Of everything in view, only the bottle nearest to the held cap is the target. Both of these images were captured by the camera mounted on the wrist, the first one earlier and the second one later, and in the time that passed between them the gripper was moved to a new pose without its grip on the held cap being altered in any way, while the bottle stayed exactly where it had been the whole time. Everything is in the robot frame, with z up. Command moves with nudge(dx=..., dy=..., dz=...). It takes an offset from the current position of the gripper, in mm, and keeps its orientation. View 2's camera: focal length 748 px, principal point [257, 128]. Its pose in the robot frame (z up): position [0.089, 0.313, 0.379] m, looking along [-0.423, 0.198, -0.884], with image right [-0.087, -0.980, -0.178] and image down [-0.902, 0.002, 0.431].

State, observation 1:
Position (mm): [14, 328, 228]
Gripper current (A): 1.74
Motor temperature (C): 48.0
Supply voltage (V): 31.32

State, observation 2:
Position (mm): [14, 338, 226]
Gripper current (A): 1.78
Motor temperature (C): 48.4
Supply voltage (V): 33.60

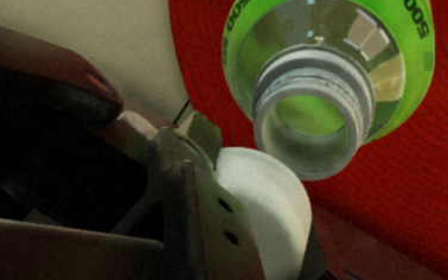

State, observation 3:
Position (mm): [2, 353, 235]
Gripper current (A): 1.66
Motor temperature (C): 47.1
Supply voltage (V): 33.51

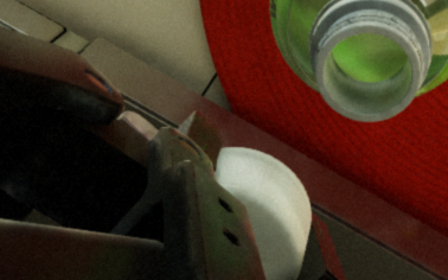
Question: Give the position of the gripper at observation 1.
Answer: [14, 328, 228]
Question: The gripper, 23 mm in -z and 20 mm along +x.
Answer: nudge(dx=20, dy=0, dz=-23)
